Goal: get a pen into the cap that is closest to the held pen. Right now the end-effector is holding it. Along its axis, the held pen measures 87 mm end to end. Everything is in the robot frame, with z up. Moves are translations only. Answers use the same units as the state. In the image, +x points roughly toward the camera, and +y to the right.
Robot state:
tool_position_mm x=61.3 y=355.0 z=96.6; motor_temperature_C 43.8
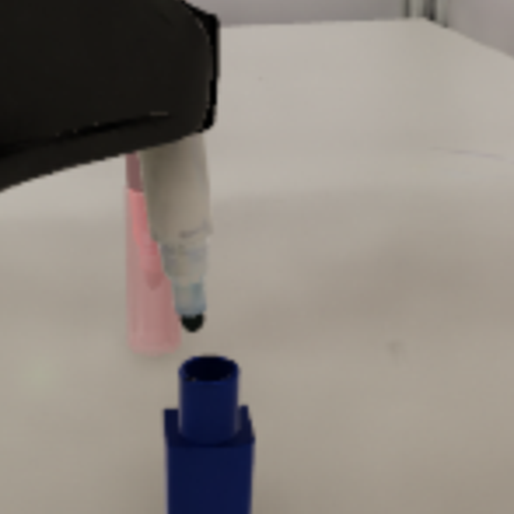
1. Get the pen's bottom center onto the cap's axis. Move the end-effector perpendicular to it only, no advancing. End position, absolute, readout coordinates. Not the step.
x=63.7 y=357.1 z=96.6
